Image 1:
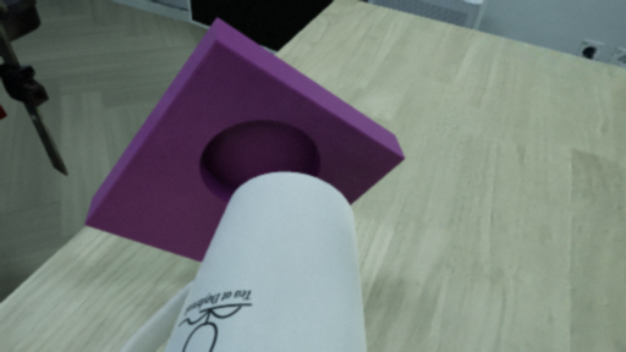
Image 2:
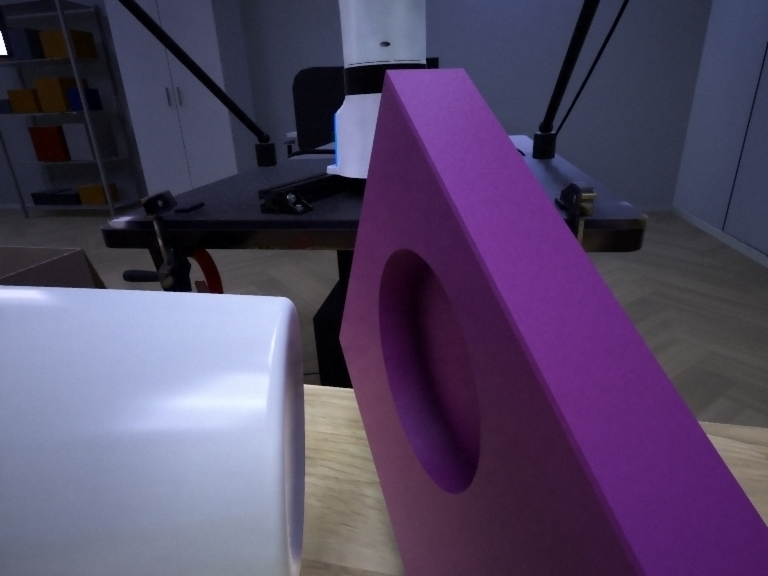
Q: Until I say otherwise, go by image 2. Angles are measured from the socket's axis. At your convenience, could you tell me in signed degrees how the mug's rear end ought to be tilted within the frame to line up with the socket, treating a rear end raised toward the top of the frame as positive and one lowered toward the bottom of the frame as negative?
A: -10°
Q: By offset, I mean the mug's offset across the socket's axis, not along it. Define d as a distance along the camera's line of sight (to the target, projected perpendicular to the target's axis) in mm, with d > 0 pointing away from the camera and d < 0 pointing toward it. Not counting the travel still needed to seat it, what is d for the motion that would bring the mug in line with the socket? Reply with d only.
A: 10.8
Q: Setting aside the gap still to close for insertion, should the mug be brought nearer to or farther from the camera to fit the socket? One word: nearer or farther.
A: farther
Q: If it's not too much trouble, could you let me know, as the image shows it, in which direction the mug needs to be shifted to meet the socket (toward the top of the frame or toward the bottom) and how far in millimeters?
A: Toward the top of the frame, 10.0 mm
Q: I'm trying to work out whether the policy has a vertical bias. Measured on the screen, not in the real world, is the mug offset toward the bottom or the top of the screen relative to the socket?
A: Bottom
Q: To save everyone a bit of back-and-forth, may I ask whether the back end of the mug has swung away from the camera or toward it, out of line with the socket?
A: Away
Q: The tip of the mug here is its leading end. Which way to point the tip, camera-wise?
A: Away from the camera.
